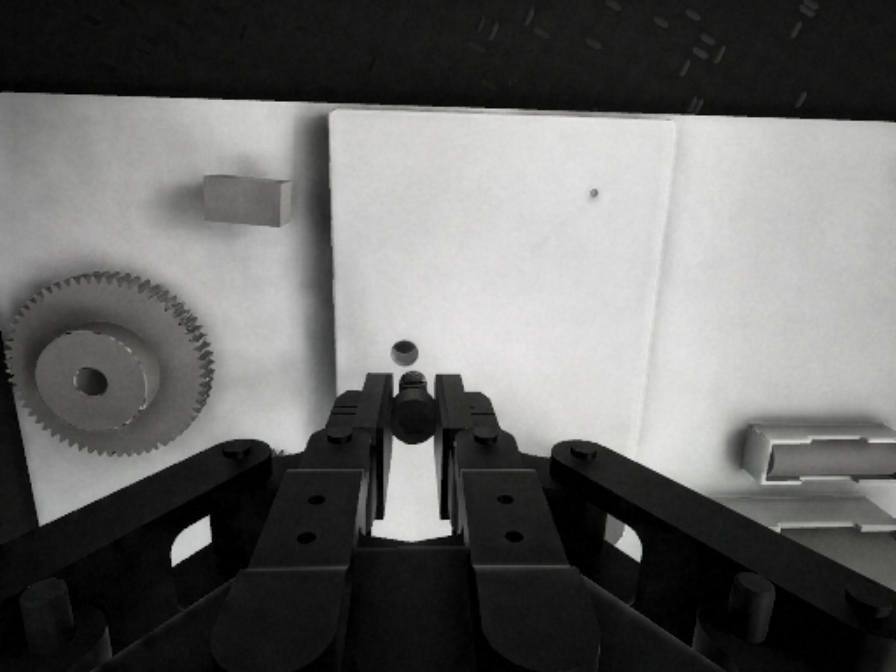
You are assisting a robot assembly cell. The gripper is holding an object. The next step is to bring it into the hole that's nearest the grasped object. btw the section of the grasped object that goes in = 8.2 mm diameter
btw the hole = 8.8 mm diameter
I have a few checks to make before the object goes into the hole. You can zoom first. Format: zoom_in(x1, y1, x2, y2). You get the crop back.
zoom_in(320, 260, 500, 440)
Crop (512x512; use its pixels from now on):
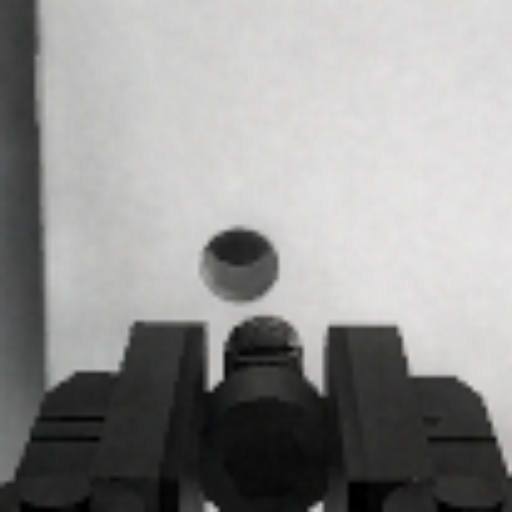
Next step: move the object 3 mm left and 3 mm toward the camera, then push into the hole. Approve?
Yes. It's already straight, so go ahead.
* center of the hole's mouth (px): (238, 266)
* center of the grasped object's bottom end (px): (263, 350)
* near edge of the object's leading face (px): (263, 313)
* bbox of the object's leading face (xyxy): [224, 313, 302, 387]
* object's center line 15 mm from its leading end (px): (264, 406)
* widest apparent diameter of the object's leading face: 78 px
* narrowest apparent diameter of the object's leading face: 73 px
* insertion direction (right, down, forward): [-0.07, -0.29, 0.96]
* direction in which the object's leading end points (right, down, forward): [-0.06, -0.28, 0.96]
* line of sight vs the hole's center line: 18 degrees
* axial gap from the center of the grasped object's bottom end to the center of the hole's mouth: 19 mm
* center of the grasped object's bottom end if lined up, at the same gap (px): (238, 322)
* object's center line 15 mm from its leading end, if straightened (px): (265, 407)
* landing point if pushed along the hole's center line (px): (261, 292)
